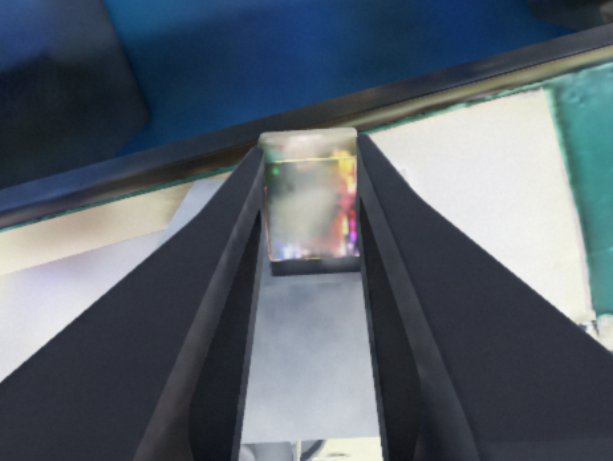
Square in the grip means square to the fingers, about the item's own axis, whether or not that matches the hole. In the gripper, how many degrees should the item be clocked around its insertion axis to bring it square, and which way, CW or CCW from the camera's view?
2° CCW
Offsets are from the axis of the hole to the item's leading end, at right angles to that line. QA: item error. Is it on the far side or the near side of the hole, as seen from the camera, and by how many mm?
Far side, 1.8 mm
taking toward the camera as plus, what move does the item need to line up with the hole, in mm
+1.8 mm
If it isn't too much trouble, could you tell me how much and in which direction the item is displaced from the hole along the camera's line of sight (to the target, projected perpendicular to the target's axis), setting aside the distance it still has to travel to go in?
1.8 mm away from the camera
